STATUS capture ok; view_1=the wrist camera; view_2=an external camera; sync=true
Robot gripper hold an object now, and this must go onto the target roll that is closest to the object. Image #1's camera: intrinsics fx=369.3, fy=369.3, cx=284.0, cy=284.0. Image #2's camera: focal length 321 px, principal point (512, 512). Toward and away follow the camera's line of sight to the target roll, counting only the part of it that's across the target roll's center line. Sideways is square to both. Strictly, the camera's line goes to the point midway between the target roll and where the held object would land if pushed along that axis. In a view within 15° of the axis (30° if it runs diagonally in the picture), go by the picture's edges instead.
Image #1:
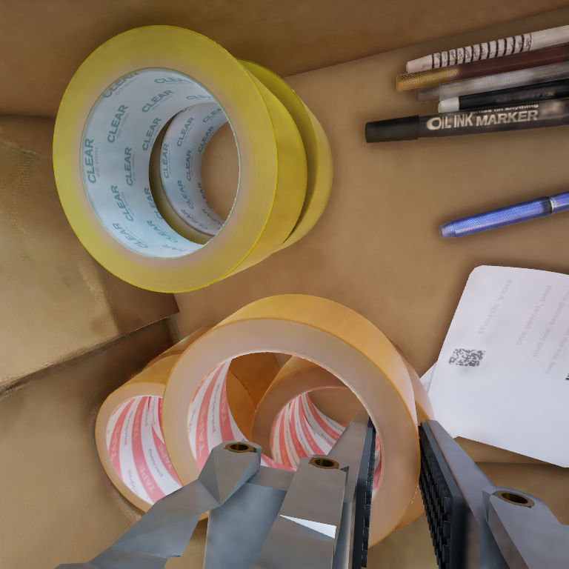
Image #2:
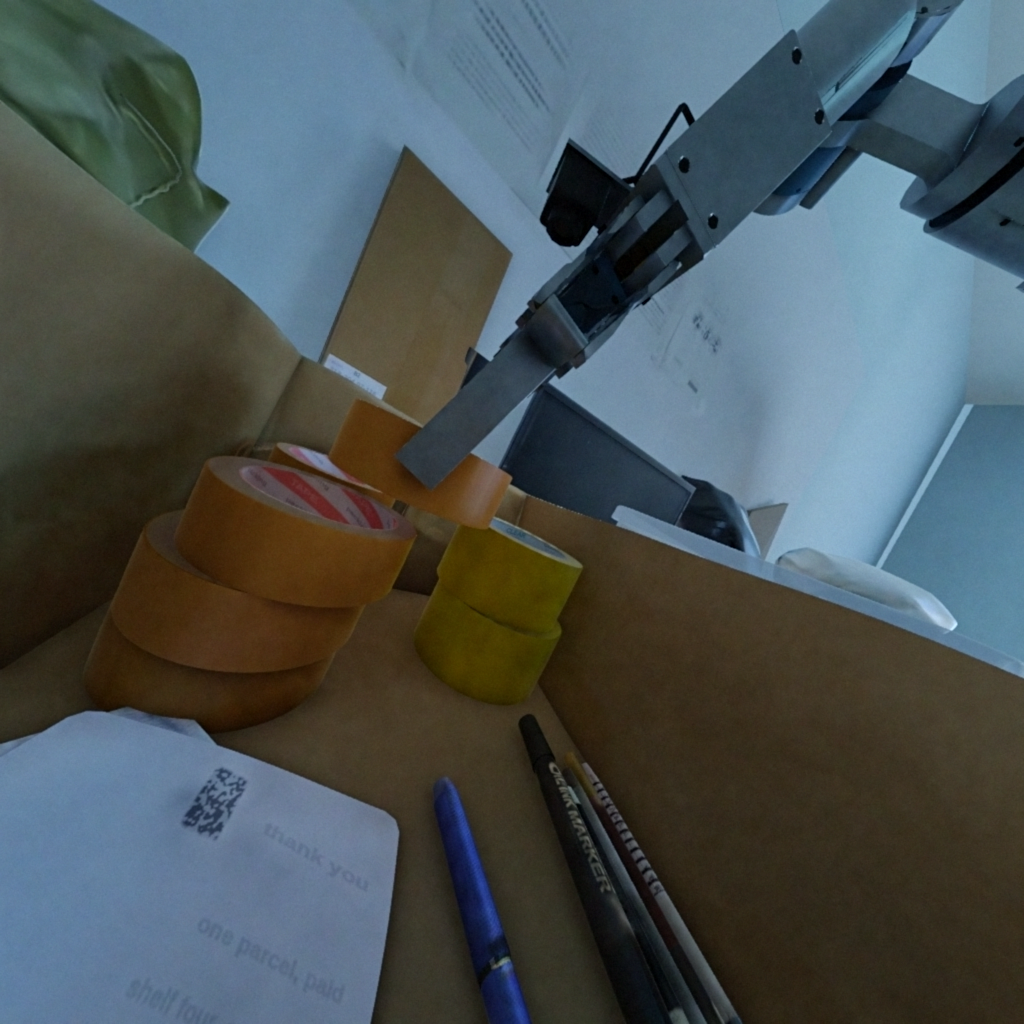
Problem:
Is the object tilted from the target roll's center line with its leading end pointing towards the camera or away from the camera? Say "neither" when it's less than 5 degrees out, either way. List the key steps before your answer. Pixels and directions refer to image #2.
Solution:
If it were straight, the object would be seen about 82° from end-on
It's seen about 83° from end-on
Its rear end leans 83 - 82 = 1° away from the camera, so its leading end points towards the camera
Answer: neither
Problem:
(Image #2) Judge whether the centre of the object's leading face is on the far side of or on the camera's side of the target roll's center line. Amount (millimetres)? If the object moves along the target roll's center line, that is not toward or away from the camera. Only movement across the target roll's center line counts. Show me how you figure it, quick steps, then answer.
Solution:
Image #2: leading end at (414, 493), target roll at (328, 497)
Image #1: leading end at (300, 399), target roll at (340, 454)
Let g be the gap along the axis, d the offset away from image #2's camera, and s the offset to the right in image #2
s ≈ 40.7 mm
In image #2 it looks 20.5 mm out along the axis: 0.97 g + 0.23 d - 0.02 s = 20.5
In image #1 it looks -22.6 mm across the axis (right is positive): -0.97 d - 0.22 s = -22.6
Solving: g = 18.6 mm, d = 14.1 mm
Answer: 14.1 mm to the far side
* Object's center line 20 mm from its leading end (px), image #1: (288, 423)
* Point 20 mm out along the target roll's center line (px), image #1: (335, 481)
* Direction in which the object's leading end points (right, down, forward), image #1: [0.27, -0.20, 0.94]
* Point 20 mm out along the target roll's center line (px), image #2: (344, 464)
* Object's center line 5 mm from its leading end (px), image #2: (418, 486)
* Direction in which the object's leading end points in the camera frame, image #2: [-0.44, 0.90, 0.05]
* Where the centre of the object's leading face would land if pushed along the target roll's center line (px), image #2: (402, 520)
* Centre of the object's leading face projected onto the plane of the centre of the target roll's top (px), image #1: (308, 381)
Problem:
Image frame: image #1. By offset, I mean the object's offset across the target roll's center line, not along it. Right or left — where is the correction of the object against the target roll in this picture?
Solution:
Right
